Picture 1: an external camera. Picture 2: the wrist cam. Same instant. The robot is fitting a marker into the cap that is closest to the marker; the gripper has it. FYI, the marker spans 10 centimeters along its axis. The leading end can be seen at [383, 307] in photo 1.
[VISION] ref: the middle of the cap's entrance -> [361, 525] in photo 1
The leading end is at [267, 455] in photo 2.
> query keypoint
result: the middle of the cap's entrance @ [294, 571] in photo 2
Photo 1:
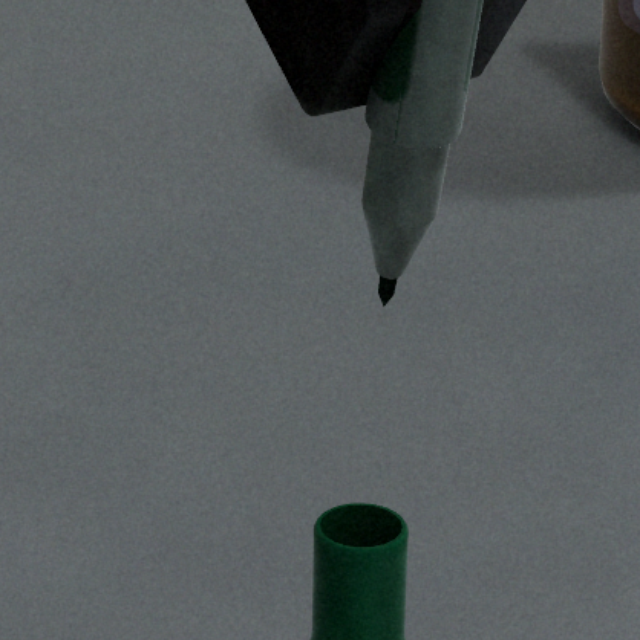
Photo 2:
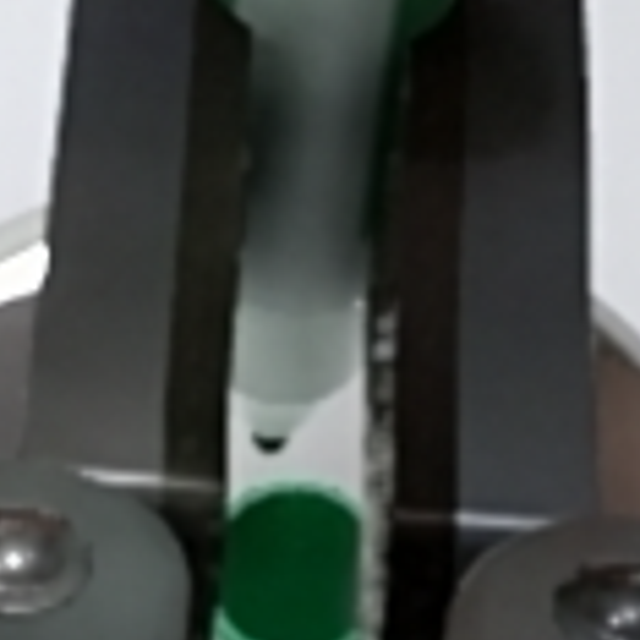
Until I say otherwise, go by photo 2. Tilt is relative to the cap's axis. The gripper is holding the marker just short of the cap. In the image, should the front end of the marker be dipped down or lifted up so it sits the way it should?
up

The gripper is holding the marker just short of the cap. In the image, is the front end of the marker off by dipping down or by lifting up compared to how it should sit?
down

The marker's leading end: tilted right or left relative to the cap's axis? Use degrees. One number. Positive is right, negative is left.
-1
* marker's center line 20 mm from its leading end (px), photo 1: [407, 160]
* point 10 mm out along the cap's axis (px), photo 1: [363, 449]
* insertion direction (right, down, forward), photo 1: [-0.02, 0.88, 0.48]
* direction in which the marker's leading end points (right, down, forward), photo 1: [-0.12, 0.77, 0.63]
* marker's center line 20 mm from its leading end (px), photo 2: [292, 266]
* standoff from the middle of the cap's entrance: 27 mm
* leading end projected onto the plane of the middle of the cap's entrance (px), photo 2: [252, 572]
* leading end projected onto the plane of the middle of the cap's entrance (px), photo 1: [377, 519]

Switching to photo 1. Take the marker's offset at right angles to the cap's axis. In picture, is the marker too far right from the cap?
Yes

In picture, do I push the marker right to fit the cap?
No

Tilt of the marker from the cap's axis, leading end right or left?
left

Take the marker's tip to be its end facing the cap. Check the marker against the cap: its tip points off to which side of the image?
Left
